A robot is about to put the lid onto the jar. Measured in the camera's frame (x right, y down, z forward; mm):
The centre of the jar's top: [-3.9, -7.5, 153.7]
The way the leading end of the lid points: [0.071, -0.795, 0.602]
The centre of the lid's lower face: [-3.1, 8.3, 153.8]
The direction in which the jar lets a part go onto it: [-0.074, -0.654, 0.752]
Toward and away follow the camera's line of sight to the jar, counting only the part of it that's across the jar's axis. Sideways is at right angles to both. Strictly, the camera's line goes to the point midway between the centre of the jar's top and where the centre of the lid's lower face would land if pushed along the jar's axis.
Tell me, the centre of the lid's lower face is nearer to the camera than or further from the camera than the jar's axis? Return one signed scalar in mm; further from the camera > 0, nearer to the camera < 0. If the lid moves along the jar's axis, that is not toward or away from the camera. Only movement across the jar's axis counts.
12
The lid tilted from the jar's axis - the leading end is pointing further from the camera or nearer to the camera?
Nearer
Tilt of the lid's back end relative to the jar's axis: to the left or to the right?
Left
